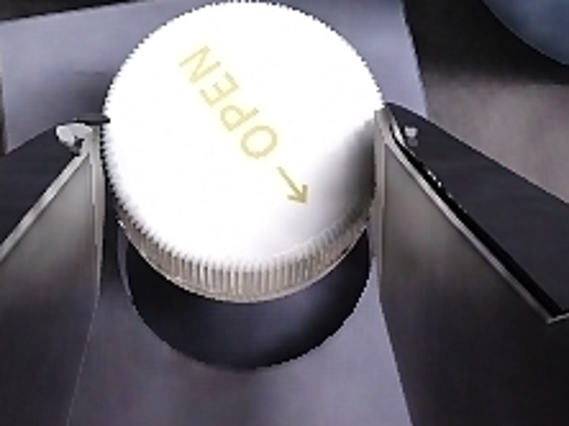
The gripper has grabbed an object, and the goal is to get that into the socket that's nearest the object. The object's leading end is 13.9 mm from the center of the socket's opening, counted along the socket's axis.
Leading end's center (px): (245, 171)
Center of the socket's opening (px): (246, 238)
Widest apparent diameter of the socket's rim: 258 px
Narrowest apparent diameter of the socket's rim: 250 px
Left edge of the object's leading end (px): (113, 169)
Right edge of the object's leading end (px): (376, 173)
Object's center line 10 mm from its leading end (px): (244, 144)
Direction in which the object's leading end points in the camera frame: [-0.05, 0.38, 0.92]
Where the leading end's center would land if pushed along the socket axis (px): (248, 204)
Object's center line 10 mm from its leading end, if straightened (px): (242, 144)
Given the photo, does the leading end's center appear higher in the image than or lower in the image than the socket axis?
Higher
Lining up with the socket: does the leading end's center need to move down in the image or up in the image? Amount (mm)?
Down, 4 mm
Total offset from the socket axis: 4 mm
